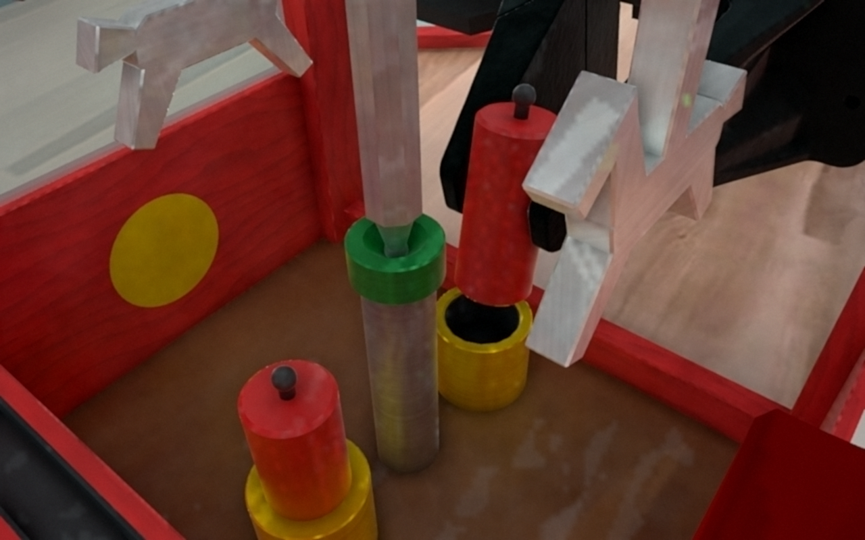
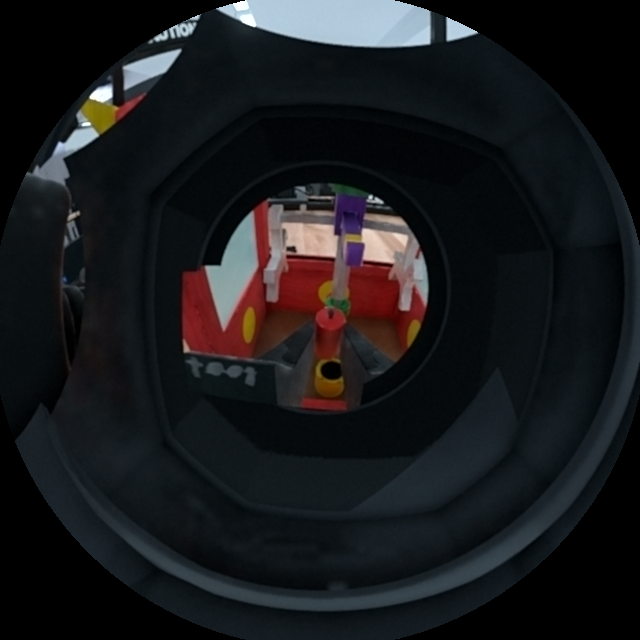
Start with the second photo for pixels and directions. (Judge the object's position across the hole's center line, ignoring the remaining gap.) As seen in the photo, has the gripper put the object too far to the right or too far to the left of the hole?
It has put it too far to the left.

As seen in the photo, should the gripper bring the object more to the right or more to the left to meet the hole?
It should bring it more to the right.

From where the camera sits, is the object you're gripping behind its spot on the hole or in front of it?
Behind

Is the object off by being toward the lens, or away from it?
Away from the lens, 4 mm.

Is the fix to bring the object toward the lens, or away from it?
Toward the lens, 4 mm.

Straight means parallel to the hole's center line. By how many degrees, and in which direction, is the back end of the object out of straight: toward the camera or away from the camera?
10°, toward the camera

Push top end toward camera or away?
away

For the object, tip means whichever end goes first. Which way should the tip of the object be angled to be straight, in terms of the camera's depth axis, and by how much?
Toward the camera, 10°
